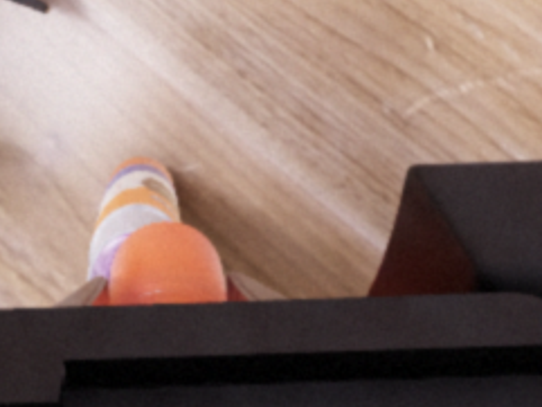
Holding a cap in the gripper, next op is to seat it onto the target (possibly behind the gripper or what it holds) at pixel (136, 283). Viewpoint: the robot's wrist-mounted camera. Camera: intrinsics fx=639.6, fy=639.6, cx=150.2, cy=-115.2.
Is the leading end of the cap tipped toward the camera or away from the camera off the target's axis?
Toward

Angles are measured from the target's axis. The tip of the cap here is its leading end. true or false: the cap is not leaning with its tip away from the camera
true
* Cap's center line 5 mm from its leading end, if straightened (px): (166, 285)
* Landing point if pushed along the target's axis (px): (165, 270)
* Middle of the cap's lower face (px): (166, 277)

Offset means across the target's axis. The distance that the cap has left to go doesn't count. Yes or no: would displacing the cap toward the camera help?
No

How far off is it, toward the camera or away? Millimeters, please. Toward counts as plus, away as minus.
+2.6 mm

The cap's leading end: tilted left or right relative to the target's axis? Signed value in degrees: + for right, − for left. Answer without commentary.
0
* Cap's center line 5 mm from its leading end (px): (166, 290)
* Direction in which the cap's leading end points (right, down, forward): [0.00, 0.01, 1.00]
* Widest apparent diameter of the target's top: 111 px
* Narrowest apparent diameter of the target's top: 99 px
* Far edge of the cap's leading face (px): (167, 334)
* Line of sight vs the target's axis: 18°
